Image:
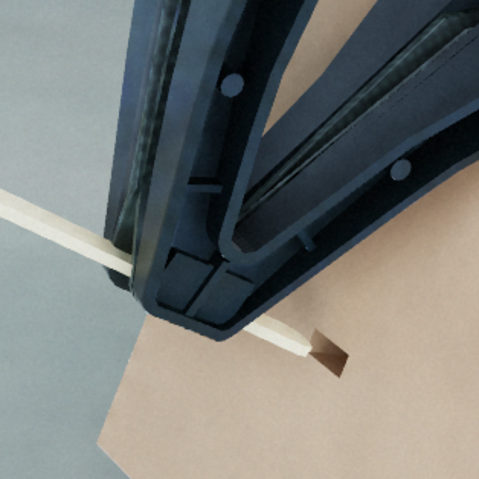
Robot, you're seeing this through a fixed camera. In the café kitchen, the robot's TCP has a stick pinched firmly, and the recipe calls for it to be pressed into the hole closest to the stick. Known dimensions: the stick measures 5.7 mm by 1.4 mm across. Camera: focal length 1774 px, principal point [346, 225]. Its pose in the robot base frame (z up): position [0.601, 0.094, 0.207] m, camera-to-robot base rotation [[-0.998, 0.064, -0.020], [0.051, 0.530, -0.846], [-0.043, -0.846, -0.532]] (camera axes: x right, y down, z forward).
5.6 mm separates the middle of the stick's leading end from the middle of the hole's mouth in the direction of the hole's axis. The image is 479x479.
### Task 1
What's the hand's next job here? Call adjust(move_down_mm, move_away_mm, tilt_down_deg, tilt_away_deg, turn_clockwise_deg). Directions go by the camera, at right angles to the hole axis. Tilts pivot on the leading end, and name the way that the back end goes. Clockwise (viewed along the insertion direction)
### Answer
adjust(0.5, 2.0, 14, -3, -4)
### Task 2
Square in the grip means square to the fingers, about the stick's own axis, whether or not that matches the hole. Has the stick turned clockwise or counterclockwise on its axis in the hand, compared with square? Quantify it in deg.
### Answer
0°
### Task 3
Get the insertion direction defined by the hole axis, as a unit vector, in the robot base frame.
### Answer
[-0.73, -0.46, -0.51]
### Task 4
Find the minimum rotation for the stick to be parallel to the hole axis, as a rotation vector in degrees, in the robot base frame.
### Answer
[-10, 8, 7]
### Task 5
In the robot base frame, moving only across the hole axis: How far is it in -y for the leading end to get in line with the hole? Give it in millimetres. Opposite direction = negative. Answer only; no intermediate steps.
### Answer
1.0
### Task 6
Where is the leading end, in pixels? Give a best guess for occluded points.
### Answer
[306, 346]
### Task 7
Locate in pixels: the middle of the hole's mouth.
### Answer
[327, 353]
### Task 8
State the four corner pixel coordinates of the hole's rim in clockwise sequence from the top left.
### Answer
[315, 328], [349, 355], [339, 378], [305, 350]
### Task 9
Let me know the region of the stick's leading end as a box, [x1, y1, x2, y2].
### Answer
[295, 332, 317, 360]
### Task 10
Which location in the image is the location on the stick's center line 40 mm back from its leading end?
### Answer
[52, 226]
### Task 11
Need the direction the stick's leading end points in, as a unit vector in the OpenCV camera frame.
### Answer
[0.70, 0.38, 0.60]
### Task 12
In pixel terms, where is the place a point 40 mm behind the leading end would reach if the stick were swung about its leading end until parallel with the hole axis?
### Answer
[41, 313]
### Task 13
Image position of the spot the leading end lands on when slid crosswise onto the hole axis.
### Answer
[295, 349]
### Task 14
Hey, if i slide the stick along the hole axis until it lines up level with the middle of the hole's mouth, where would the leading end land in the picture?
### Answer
[338, 350]
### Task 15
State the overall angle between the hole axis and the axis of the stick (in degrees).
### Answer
15°
